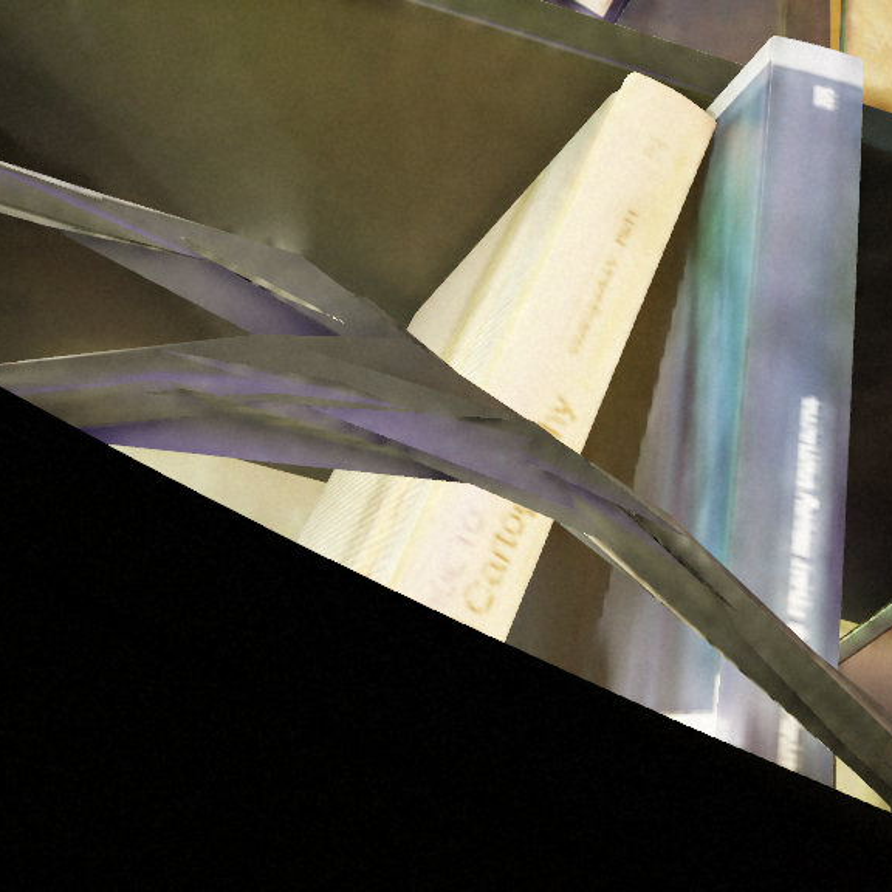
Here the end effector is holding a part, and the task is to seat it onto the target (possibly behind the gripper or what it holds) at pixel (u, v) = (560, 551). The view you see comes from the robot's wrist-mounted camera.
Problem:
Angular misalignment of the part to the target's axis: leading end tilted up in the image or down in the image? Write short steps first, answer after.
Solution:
Leading end at (427, 566)
20 mm back along its center line: (370, 533)
If it were straight, that would be at (364, 549)
The difference has a component of 17.2 px up in the image
At about 3.34 px/mm, that's 17.2 / 3.34 = 5.1 mm
Its rear end leans asin(5.1 / 20) = 15° that way, so its leading end points down in the image
Answer: down

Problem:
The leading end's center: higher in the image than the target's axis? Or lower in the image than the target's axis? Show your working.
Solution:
Leading end at (427, 566), target at (560, 551)
Gap along the axis ≈ 36.1 mm
Pushed straight on, it lands at (539, 595)
Its miss has a component of 48.1 px down in the image
Scale that way ≈ 3.32 px/mm
Offset = 48.1 / 3.32 = 14.5 mm
Answer: lower

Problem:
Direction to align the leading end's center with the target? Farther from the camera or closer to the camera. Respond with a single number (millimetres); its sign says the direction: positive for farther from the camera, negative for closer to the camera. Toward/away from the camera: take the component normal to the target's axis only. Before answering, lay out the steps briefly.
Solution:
Leading end at (427, 566), target at (560, 551)
Gap along the axis ≈ 36.1 mm
Pushed straight on, it lands at (539, 595)
Its miss has a component of 10.2 px farther from the camera
Scale that way ≈ 1.22 px/mm
Offset = 10.2 / 1.22 = 8.4 mm
Answer: -8.4

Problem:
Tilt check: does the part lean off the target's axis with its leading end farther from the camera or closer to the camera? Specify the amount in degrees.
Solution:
1° farther
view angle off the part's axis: 75°
